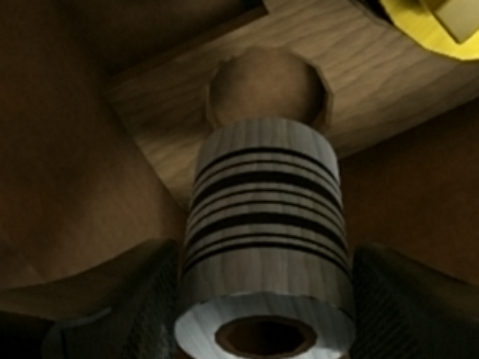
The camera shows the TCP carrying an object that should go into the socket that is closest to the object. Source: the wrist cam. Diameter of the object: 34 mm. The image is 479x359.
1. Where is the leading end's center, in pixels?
(266, 169)
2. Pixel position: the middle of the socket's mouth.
(266, 107)
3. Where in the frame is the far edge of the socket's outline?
(266, 162)
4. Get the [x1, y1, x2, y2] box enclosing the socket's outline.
[202, 48, 330, 161]
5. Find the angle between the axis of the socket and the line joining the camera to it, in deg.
28°
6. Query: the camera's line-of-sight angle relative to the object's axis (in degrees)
45°
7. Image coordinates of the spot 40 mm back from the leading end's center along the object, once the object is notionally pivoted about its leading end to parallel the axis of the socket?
(265, 288)
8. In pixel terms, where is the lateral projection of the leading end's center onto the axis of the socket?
(266, 177)
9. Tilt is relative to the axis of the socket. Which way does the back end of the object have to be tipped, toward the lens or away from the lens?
Toward the lens
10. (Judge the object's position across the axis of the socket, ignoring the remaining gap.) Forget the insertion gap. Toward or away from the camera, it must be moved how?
Away from the camera
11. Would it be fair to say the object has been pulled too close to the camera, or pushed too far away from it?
pulled
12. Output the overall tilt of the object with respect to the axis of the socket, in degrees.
11°
